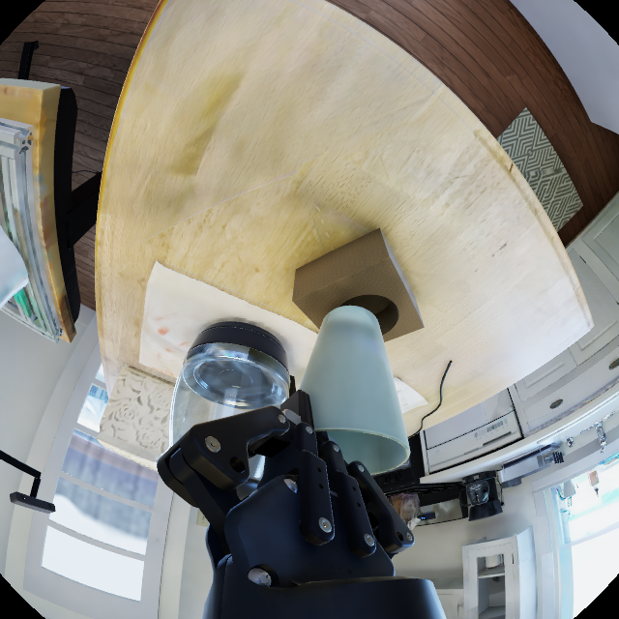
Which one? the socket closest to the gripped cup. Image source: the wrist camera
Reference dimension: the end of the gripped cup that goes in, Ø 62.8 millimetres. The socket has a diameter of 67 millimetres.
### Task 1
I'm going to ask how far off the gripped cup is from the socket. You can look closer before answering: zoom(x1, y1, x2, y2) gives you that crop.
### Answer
zoom(170, 190, 500, 520)
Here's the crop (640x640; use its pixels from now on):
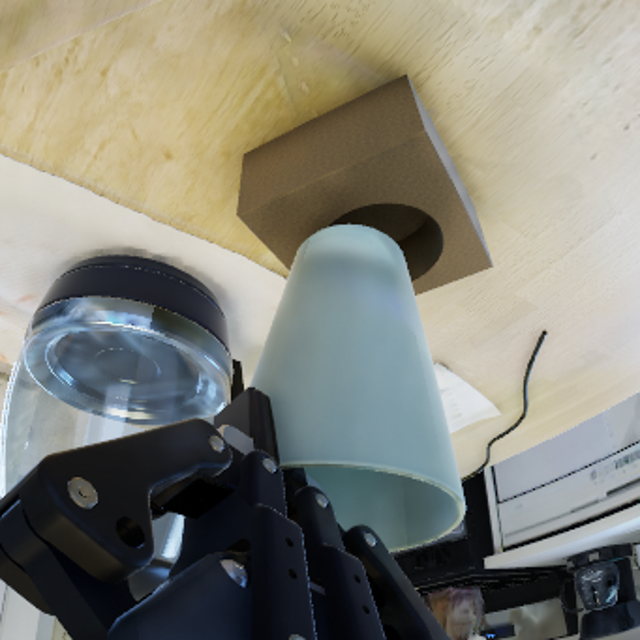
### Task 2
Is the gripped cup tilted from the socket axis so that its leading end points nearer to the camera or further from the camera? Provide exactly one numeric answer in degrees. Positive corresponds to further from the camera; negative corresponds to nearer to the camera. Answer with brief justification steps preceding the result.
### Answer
If it were straight, the gripped cup would be seen about 50° from end-on
It's seen about 43° from end-on
Its tail end leans 50 - 43 = 7° nearer to the camera, so its leading end points further from the camera
So: 7
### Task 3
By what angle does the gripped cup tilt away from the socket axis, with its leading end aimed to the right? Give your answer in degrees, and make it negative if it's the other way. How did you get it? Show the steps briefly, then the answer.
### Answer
Leading end at [349, 267]
50 mm back along its center line: [346, 347]
If it were straight, that would be at [356, 354]
The difference has a component of 8.3 px to the left
At about 2.35 px/mm, that's 8.3 / 2.35 = 3.5 mm
Its tail end leans asin(3.5 / 50) = 4° that way, so its leading end points to the right
So: 4
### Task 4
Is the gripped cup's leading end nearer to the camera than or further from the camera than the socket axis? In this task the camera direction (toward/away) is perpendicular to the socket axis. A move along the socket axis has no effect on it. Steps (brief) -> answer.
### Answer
Leading end at [349, 267], socket at [381, 250]
Gap along the axis ≈ 18.4 mm
Pushed straight in, it lands at [347, 239]
Its miss has a component of 14.5 px nearer to the camera
Scale that way ≈ 1.31 px/mm
Offset = 14.5 / 1.31 = 11.1 mm
So: nearer
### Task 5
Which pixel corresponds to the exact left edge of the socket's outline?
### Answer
[317, 257]
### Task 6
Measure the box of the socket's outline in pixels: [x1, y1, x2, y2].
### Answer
[317, 203, 443, 289]
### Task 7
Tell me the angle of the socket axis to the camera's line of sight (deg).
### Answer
48°
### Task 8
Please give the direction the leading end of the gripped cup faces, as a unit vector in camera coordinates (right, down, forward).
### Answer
[0.13, -0.63, 0.77]
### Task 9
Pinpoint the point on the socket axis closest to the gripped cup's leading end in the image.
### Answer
[384, 277]
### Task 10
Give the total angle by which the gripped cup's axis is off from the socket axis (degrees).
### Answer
8°
